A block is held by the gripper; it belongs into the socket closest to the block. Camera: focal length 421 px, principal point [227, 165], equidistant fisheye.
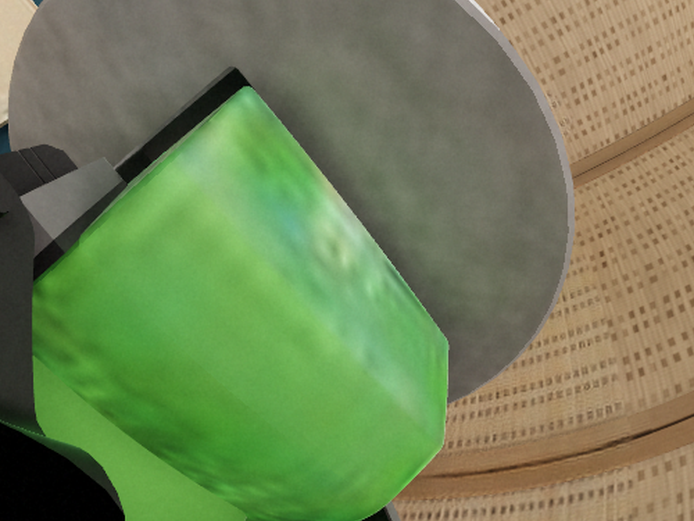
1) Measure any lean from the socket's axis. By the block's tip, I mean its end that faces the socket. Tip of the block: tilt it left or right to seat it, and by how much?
Right by 2°
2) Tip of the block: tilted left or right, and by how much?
Left by 2°
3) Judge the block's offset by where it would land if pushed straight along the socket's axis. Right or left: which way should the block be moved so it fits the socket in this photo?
left
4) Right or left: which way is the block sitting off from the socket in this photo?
right
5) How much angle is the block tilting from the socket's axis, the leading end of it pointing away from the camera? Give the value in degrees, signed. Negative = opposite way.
3
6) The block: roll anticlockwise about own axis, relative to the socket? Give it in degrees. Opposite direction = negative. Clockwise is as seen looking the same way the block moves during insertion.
1
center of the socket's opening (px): [230, 264]
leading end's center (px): [243, 290]
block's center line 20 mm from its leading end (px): [204, 366]
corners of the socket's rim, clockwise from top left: [73, 204], [233, 63], [430, 326], [229, 367]
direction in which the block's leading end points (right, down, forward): [0.37, -0.46, 0.81]
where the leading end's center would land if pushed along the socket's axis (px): [253, 273]
